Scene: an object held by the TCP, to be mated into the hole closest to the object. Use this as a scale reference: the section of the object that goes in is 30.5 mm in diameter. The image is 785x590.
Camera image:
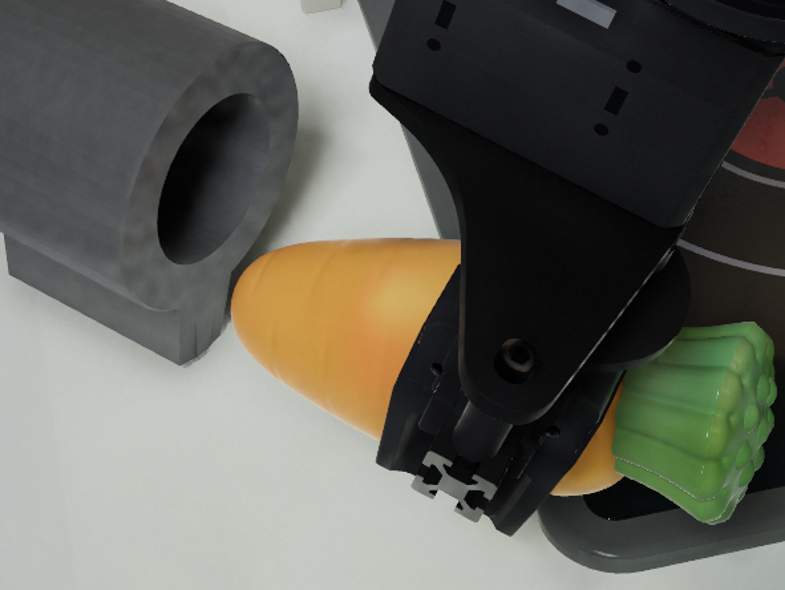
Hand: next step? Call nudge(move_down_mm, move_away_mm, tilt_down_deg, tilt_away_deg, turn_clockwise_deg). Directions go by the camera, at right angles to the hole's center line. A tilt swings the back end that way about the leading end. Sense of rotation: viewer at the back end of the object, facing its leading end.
nudge(-16.2, 7.2, 11, -1, 0)
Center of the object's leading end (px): [239, 295]
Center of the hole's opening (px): [215, 179]
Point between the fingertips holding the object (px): [504, 386]
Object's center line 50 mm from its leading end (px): [514, 368]
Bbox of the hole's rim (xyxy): [157, 93, 269, 264]
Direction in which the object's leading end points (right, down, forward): [-0.88, -0.21, 0.42]

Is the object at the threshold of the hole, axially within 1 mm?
No
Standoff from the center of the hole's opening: 18.0 mm
